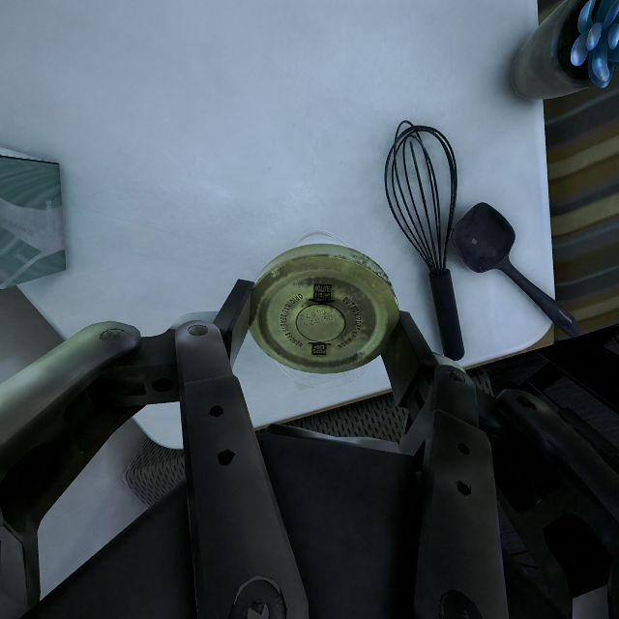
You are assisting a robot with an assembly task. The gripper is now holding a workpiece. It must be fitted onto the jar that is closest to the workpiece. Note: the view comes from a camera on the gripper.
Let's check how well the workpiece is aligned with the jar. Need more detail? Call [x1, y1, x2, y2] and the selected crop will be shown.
[120, 160, 470, 510]
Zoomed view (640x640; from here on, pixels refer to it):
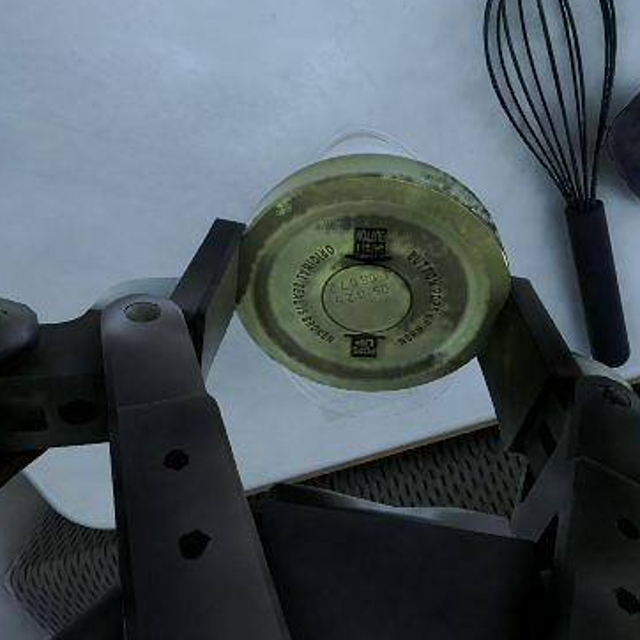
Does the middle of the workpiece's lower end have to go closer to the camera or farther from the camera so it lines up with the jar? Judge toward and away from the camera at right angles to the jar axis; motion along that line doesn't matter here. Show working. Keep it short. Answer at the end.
Leading end at (368, 275), jar at (370, 340)
Gap along the axis ≈ 14.2 mm
Pushed straight on, it lands at (368, 255)
Its miss has a component of 85.4 px closer to the camera
Scale that way ≈ 3.08 px/mm
Offset = 85.4 / 3.08 = 27.7 mm
Final answer: farther
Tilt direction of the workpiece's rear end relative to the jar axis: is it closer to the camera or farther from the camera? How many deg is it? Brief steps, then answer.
Leading end at (368, 275)
10 mm back along its center line: (368, 300)
If it were straight, that would be at (369, 292)
The difference has a component of 9.0 px farther from the camera
At about 3.83 px/mm, that's 9.0 / 3.83 = 2.3 mm
Its rear end leans asin(2.3 / 10) = 13° that way, so its leading end points closer to the camera
Final answer: 13° farther
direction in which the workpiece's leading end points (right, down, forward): [0.06, -0.60, 0.80]
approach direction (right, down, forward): [0.03, -0.39, 0.92]
